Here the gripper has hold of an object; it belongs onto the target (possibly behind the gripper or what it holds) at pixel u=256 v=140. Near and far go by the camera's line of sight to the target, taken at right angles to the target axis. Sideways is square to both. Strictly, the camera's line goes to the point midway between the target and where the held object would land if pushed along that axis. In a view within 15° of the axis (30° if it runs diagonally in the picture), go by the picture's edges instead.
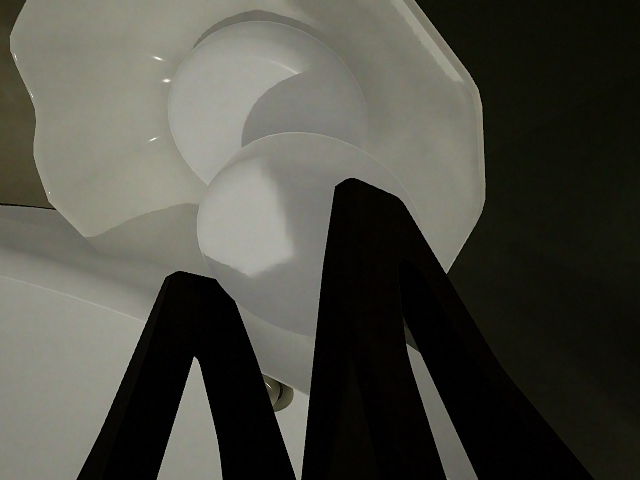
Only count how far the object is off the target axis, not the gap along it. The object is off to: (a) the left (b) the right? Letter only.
b
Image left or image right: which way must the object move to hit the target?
Image left
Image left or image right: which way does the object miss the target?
Image right
